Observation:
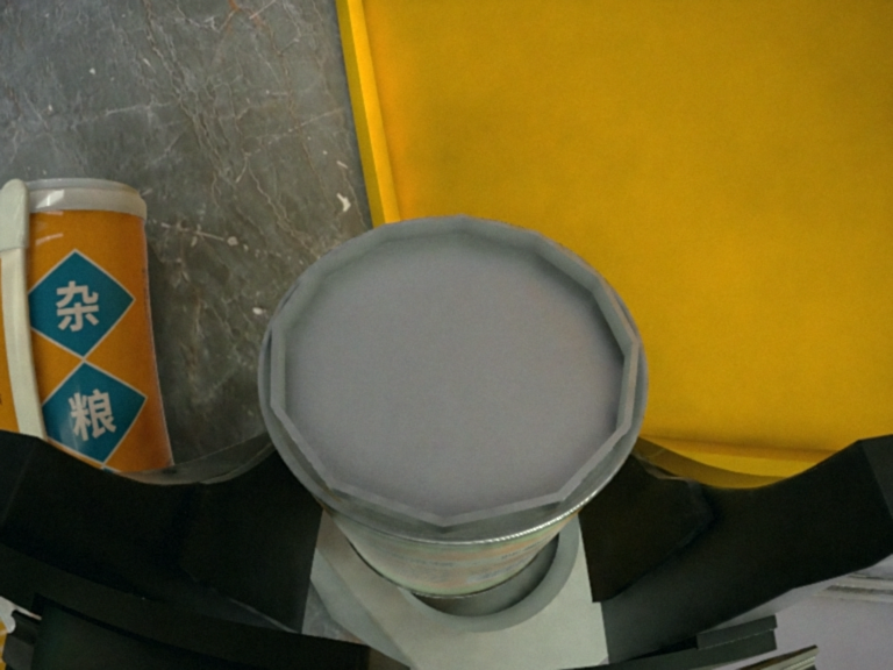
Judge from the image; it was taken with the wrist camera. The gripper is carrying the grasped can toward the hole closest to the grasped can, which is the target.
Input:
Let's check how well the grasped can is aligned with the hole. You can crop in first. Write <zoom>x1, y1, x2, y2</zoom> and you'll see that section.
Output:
<zoom>240, 180, 730, 670</zoom>
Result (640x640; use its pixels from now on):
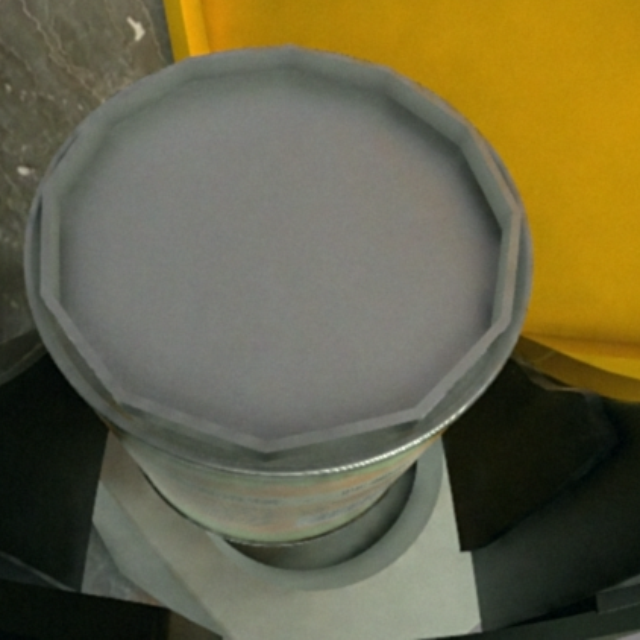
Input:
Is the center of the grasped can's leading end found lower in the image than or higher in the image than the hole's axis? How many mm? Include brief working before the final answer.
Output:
Leading end at [272, 399], hole at [322, 469]
Gap along the axis ≈ 21.5 mm
Pushed straight in, it lands at [262, 398]
Its miss has a component of 71.3 px up in the image
Scale that way ≈ 3.3 px/mm
Offset = 71.3 / 3.3 = 21.6 mm
Answer: Higher, 21.6 mm
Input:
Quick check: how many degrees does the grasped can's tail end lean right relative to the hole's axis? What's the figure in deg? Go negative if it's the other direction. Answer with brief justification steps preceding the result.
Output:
Leading end at [272, 399]
50 mm back along its center line: [276, 313]
If it were straight, that would be at [307, 402]
The difference has a component of 28.5 px left
At about 5.39 px/mm, that's 28.5 / 5.39 = 5.3 mm
Its tail end leans asin(5.3 / 50) = 6° that way, so its leading end points right
Answer: -6
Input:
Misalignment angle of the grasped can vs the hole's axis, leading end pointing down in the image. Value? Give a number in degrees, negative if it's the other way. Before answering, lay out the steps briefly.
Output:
Leading end at [272, 399]
50 mm back along its center line: [276, 313]
If it were straight, that would be at [307, 402]
The difference has a component of 89.9 px up in the image
At about 5.4 px/mm, that's 89.9 / 5.4 = 16.6 mm
Its tail end leans asin(16.6 / 50) = 19° that way, so its leading end points down in the image
Answer: 19
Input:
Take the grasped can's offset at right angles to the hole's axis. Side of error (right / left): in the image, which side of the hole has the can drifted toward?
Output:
Left
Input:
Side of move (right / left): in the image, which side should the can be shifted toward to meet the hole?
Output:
Right
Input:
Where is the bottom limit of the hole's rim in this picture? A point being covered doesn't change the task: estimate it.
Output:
[321, 590]
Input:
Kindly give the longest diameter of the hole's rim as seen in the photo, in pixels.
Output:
256 px
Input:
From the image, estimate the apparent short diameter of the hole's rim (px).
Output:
246 px
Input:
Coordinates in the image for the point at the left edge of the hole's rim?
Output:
[189, 470]
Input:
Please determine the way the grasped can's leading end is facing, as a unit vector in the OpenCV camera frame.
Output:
[-0.01, 0.61, 0.79]
